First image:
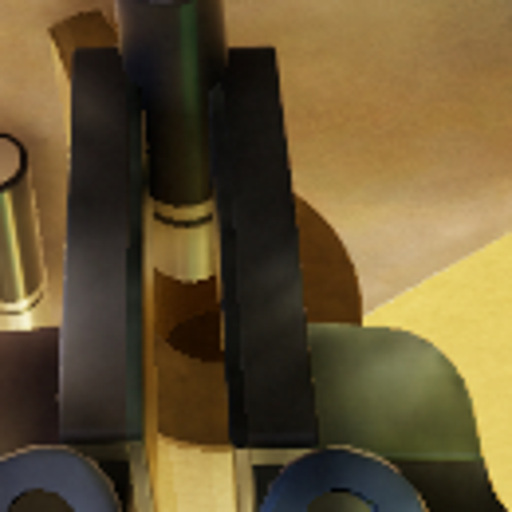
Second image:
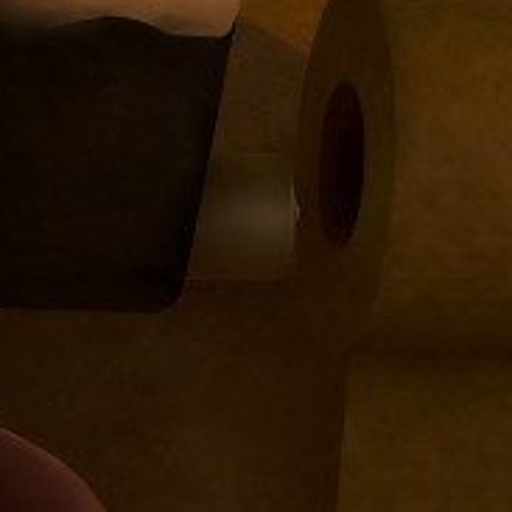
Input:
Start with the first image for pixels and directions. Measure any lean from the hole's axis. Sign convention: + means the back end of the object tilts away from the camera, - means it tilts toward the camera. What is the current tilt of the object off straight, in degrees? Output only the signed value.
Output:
+1.6
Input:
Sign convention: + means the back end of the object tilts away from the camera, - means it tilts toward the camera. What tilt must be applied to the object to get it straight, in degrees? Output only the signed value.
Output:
-1.6
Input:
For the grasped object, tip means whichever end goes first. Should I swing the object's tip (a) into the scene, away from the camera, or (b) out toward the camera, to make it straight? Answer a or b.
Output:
a
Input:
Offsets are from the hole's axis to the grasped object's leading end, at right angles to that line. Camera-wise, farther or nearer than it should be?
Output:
Farther
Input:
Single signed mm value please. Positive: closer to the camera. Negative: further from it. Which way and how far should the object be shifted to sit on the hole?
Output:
3.9
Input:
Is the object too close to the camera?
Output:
No.
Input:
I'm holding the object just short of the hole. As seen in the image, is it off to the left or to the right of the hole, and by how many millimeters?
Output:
To the left, 2.0 mm
